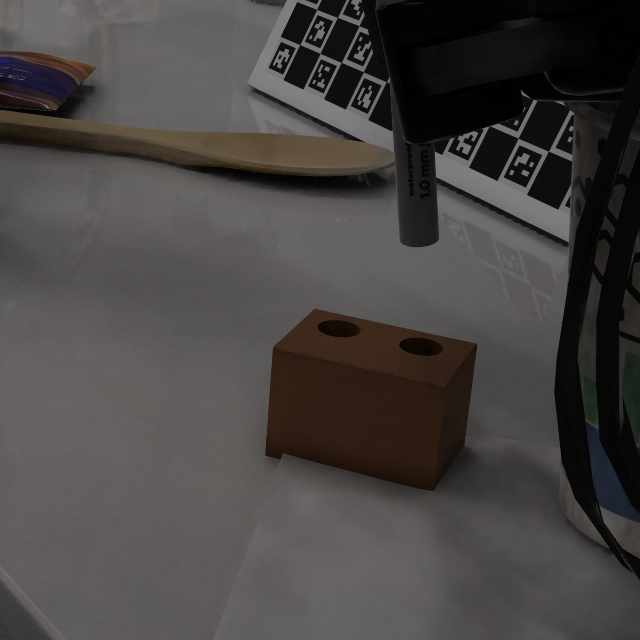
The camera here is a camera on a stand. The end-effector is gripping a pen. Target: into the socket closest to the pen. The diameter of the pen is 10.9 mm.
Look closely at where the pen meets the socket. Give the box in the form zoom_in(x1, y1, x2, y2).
zoom_in(230, 50, 560, 380)
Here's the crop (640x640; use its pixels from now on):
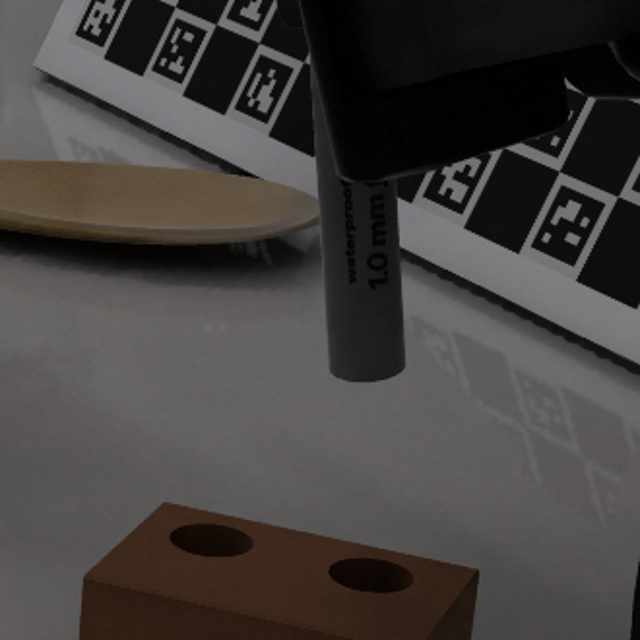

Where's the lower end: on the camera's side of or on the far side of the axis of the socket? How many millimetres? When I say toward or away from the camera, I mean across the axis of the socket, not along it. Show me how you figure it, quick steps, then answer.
Lower end at (367, 365), socket at (371, 575)
Gap along the axis ≈ 31.3 mm
Pushed straight in, it lands at (344, 567)
Its miss has a component of 4.8 px away from the camera
Scale that way ≈ 2.69 px/mm
Offset = 4.8 / 2.69 = 1.8 mm
Answer: far side, 1.8 mm

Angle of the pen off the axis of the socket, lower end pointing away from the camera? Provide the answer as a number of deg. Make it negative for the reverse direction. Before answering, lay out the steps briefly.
If it were straight, the pen would be seen about 71° from end-on
It's seen about 64° from end-on
Its top leans 71 - 64 = 7° towards the camera, so its lower end points away from the camera
Answer: 7

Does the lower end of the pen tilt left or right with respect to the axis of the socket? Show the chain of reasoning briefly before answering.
Lower end at (367, 365)
20 mm back along its center line: (359, 235)
If it were straight, that would be at (382, 230)
The difference has a component of 21.5 px left
At about 7.21 px/mm, that's 21.5 / 7.21 = 3.0 mm
Its top leans asin(3.0 / 20) = 9° that way, so its lower end points right
Answer: right
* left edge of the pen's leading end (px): (328, 366)
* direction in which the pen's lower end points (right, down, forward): [0.08, 0.88, 0.48]
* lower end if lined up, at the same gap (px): (394, 372)
